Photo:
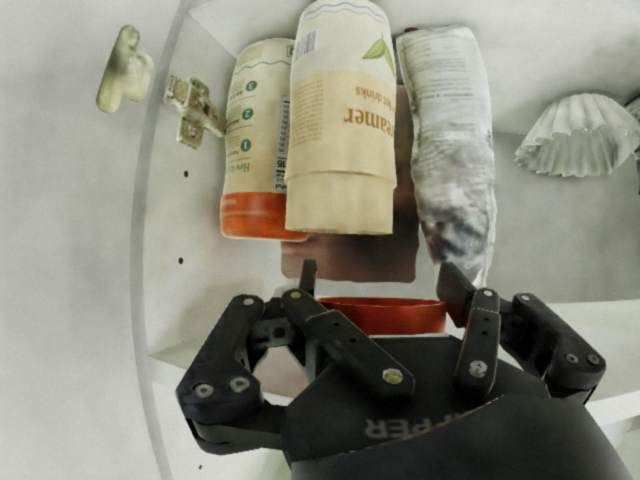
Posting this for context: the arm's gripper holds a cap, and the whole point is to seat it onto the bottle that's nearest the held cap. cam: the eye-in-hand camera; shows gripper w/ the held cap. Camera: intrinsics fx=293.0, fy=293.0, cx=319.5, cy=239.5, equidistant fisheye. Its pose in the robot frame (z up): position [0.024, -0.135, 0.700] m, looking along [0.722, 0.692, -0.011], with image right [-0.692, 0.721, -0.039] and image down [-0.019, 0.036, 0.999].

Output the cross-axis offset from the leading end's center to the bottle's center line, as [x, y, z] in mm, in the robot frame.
[36.0, 2.5, 0.0]

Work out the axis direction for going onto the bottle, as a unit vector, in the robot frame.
[0.00, 0.00, -1.00]

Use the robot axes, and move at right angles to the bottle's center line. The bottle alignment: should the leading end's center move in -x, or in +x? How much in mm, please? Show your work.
Move right ≈ -26.6 mm, along [-0.78, 0.62, 0.00]
Move away from the camera ≈ 24.3 mm, along [0.62, 0.78, 0.00]
x: -26.6 × -0.78 + 24.3 × 0.62 = 35.8 mm
So: 35.8 mm +x

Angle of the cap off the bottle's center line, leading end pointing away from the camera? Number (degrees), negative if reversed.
7

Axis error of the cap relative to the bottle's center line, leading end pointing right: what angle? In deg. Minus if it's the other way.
-1

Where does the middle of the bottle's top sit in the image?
(339, 231)

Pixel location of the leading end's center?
(380, 300)

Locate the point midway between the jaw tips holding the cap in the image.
(377, 270)

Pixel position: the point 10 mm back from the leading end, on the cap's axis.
(379, 318)

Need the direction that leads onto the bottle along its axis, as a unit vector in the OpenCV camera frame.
[0.04, -1.00, 0.01]

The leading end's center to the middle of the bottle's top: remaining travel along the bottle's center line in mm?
38.6 mm

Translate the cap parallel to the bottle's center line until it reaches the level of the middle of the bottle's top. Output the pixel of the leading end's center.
(384, 231)

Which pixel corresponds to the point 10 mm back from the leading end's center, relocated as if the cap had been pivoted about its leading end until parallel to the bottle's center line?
(379, 317)
